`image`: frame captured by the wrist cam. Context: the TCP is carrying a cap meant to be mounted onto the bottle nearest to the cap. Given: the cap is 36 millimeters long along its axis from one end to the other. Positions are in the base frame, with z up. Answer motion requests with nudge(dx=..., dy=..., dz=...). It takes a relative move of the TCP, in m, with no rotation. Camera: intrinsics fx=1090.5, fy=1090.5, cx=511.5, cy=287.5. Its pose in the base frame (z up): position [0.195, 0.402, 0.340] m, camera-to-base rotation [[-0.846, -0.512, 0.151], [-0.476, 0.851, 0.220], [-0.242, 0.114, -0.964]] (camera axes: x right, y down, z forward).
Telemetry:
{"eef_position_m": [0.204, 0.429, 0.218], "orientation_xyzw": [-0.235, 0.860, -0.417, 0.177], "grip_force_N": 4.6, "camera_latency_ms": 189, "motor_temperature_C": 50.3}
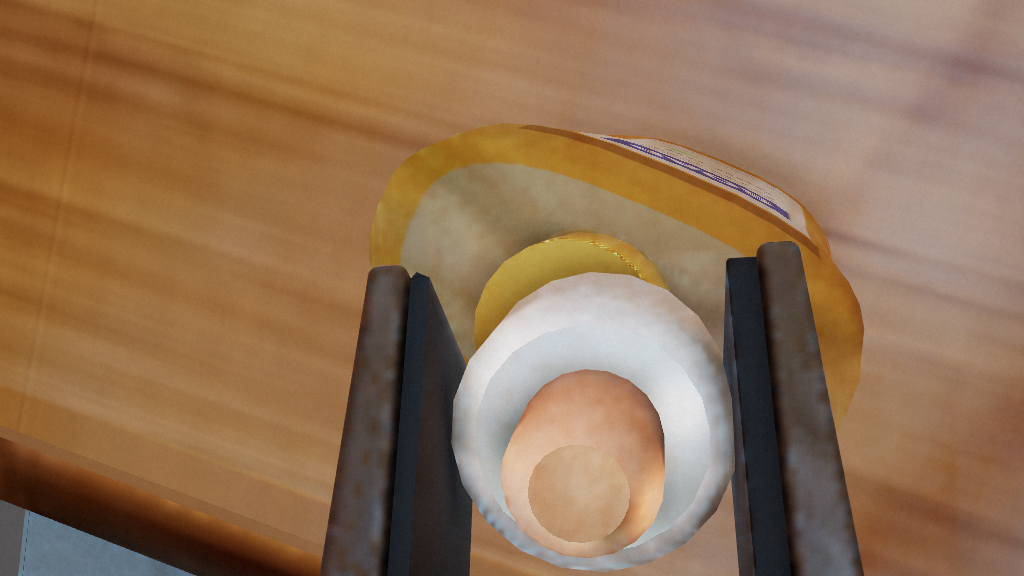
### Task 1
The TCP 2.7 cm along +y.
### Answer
nudge(dx=0.000, dy=0.027, dz=0.000)
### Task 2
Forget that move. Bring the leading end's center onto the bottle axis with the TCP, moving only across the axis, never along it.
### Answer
nudge(dx=0.008, dy=-0.002, dz=0.000)
